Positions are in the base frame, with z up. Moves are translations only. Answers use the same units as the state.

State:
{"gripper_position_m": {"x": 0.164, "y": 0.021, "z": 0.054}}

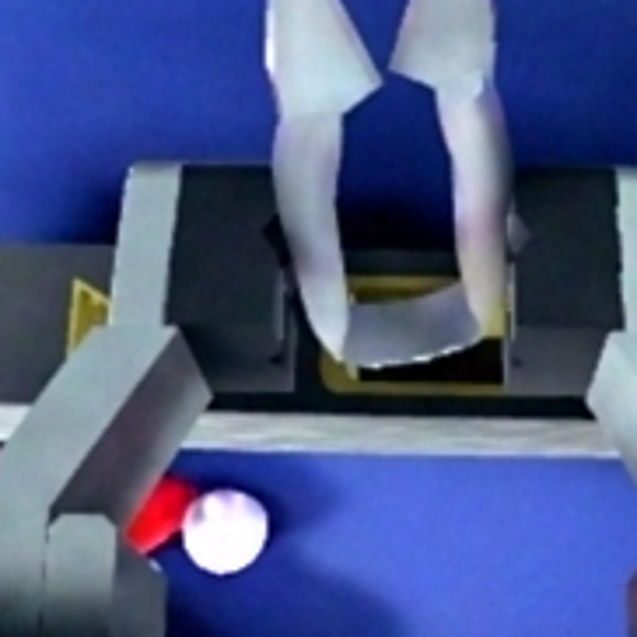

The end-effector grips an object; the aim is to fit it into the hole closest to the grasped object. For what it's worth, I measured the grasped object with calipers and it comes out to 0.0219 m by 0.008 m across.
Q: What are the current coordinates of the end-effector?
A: {"x": 0.164, "y": 0.021, "z": 0.054}
